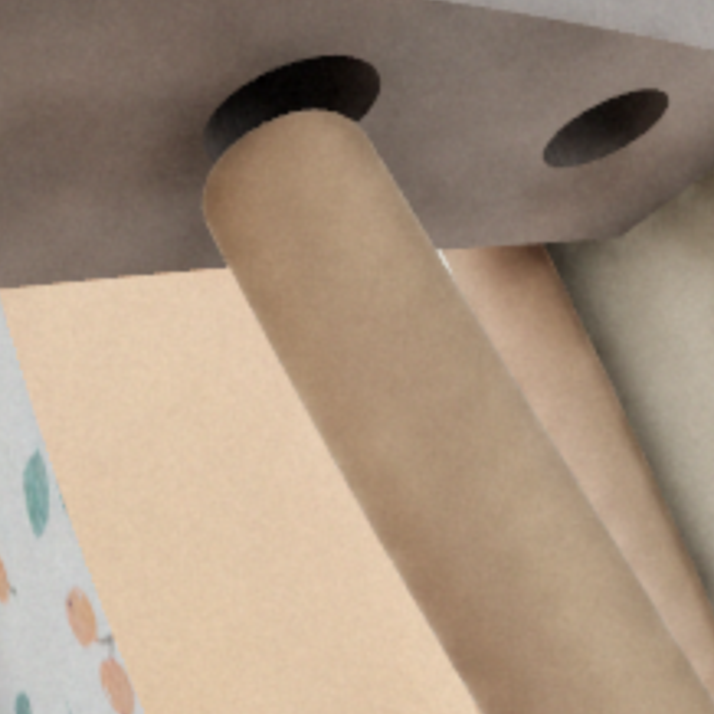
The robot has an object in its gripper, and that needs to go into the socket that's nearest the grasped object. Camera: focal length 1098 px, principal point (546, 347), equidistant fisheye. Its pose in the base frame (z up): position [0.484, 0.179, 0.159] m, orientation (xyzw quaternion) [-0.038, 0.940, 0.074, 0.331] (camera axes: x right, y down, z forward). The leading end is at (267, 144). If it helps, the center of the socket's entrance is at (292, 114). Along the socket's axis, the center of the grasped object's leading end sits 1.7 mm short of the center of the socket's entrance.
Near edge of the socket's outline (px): (275, 68)
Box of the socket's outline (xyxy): [202, 55, 380, 167]
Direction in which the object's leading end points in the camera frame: [-0.52, -0.83, 0.21]
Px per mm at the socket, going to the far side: 5.1
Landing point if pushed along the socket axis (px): (261, 129)
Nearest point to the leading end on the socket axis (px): (298, 129)

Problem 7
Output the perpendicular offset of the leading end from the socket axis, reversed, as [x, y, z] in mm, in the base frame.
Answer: [-2.0, -1.4, -2.1]

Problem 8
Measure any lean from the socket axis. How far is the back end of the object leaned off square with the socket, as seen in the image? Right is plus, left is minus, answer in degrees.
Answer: 6.3°

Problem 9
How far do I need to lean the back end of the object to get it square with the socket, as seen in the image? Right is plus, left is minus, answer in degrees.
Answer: -6.3°

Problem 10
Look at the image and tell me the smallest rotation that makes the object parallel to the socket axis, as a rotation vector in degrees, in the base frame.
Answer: [3, 2, -5]
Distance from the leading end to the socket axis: 3 mm
